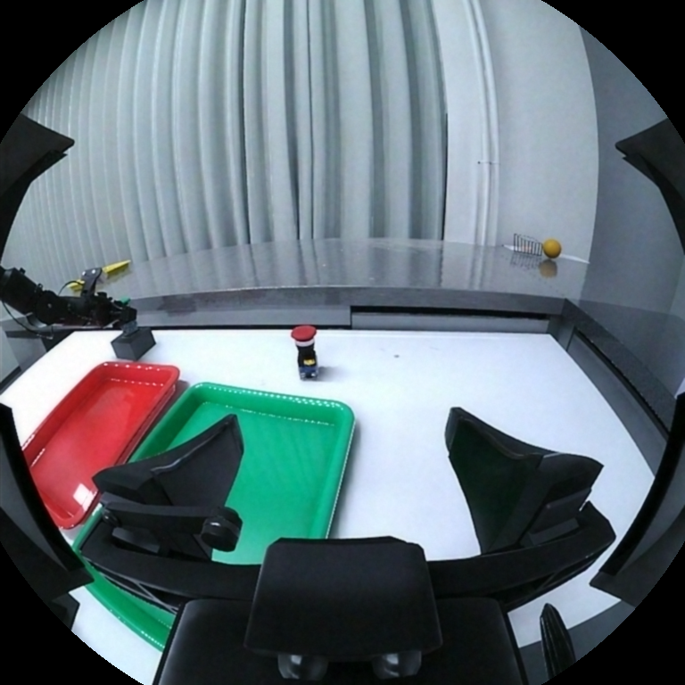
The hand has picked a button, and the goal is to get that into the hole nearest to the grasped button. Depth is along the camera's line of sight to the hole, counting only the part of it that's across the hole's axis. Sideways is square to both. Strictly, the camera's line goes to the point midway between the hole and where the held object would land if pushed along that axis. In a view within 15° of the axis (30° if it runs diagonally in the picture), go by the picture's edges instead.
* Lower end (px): (130, 330)
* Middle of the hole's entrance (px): (131, 333)
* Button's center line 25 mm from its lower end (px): (127, 320)
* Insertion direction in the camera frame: [0.05, 0.86, 0.51]

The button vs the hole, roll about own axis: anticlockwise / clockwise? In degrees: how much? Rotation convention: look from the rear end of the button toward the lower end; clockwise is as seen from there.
Unclear from this view: somewhere between 40° clockwise and 9° clockwise. A closer look or another angle would help.

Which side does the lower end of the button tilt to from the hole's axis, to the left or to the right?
Left

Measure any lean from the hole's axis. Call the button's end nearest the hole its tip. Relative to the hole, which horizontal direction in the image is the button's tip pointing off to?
Left
